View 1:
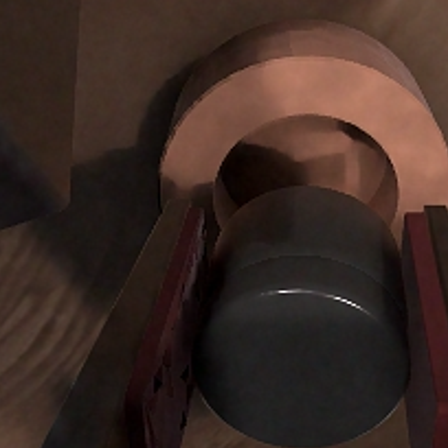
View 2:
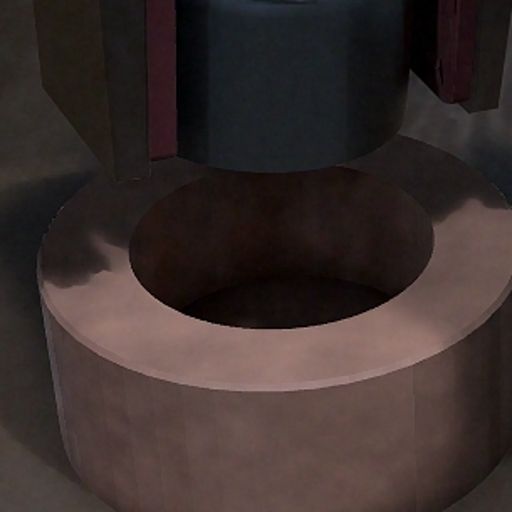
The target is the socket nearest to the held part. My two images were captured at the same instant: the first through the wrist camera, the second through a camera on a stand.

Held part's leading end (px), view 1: x=306, y=268
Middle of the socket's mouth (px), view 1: x=306, y=200
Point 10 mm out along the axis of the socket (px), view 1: x=309, y=229
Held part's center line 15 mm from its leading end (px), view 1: x=303, y=323
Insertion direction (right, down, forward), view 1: [-0.05, -0.53, 0.84]
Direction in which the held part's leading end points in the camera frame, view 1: [0.03, -0.52, 0.86]
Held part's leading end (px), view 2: x=263, y=99
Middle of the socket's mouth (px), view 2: x=282, y=241
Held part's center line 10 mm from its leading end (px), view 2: x=264, y=15
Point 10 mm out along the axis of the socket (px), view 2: x=277, y=163
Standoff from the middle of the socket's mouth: 0.016 m
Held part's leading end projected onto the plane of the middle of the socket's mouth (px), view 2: x=272, y=221
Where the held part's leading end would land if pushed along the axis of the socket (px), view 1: x=302, y=220
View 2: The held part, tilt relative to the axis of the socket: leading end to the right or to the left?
Left
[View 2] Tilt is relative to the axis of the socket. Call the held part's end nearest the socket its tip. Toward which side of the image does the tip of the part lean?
Left
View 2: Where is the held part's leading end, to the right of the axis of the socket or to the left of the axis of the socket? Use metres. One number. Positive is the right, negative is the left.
-0.001
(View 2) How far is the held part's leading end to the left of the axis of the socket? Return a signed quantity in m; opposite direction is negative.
0.001
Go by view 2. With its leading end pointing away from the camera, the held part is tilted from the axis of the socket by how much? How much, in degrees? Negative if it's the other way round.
-1
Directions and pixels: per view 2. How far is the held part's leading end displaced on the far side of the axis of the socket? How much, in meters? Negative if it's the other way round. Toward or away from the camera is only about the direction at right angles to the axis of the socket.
0.004
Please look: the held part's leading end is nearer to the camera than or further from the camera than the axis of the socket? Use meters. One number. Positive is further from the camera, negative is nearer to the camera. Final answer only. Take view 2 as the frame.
0.004
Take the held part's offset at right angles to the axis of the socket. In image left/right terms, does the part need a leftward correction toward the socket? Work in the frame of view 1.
No
